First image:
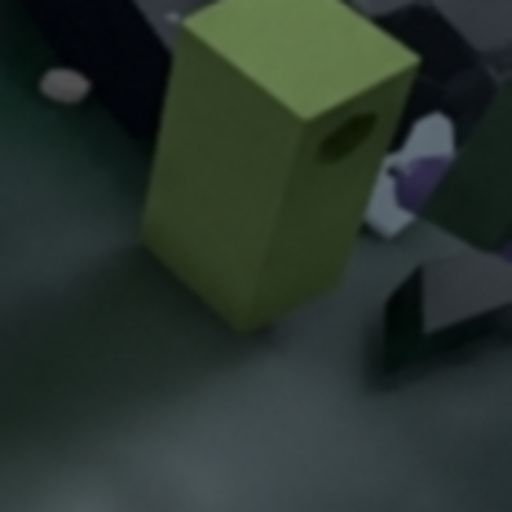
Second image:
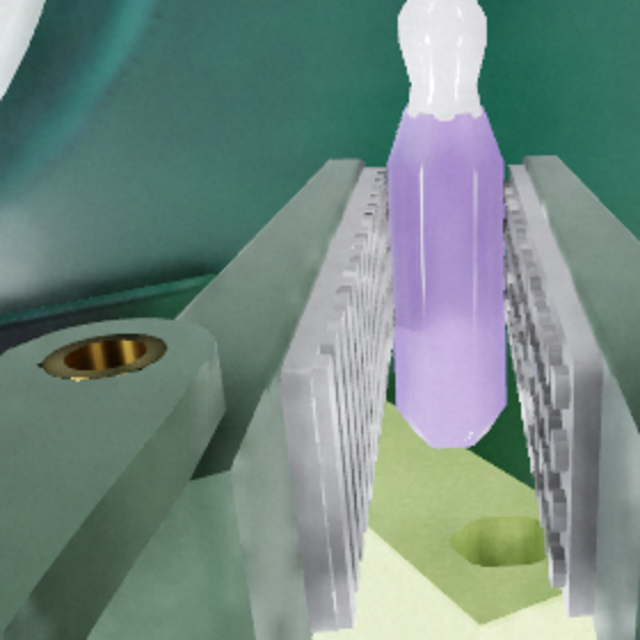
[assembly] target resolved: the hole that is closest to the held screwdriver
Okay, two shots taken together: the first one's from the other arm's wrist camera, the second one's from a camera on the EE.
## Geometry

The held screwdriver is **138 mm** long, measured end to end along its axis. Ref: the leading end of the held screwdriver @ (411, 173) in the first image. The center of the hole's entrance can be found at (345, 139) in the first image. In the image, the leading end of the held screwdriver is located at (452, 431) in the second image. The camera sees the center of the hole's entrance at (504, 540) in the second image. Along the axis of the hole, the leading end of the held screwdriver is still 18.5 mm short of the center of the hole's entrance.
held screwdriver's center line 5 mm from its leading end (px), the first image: (425, 181)
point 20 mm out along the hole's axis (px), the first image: (394, 178)
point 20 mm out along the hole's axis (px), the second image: (503, 421)
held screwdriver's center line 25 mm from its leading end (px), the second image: (448, 276)
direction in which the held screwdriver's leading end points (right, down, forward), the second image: [-0.02, 0.90, 0.44]
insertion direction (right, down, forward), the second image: [0.00, 0.96, 0.29]
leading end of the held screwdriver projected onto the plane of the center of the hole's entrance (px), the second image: (455, 540)
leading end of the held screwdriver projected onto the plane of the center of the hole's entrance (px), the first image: (365, 138)
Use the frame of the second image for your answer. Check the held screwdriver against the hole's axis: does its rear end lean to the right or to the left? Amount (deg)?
1° right
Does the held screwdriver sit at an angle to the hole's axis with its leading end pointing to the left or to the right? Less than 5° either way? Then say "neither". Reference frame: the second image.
neither
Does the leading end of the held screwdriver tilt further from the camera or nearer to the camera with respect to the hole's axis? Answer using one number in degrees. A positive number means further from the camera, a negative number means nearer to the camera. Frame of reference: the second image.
9
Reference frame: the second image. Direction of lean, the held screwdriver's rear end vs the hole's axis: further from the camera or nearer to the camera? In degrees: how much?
9° nearer
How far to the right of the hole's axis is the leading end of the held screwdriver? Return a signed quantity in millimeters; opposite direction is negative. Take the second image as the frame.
-7.8
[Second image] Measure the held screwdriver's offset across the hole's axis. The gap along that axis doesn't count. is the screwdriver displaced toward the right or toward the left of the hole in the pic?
toward the left
